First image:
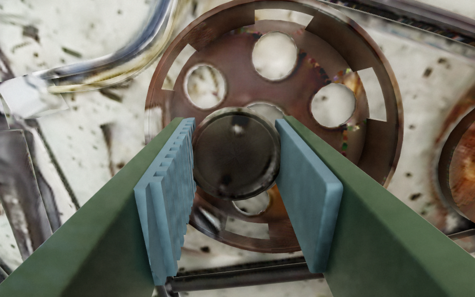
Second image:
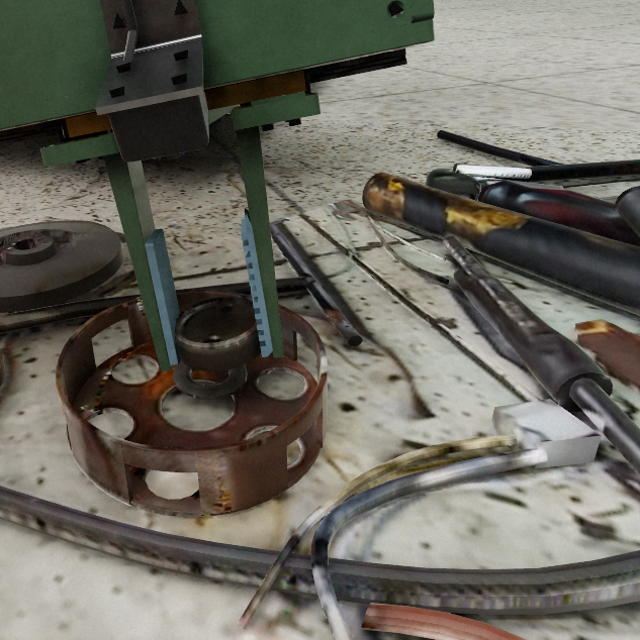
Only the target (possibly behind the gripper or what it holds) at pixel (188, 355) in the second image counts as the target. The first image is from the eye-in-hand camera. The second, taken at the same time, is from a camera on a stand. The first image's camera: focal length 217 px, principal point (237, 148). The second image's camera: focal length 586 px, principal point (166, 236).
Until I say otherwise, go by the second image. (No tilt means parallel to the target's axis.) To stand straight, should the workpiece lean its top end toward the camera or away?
toward
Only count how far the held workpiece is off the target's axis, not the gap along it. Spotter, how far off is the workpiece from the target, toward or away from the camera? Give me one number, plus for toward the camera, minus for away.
-1.9 mm
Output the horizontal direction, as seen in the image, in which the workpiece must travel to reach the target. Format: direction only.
left
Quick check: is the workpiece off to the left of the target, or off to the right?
It's off to the right.
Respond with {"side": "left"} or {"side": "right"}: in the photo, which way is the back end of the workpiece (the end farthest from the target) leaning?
{"side": "left"}
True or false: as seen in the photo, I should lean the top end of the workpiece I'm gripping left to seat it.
False
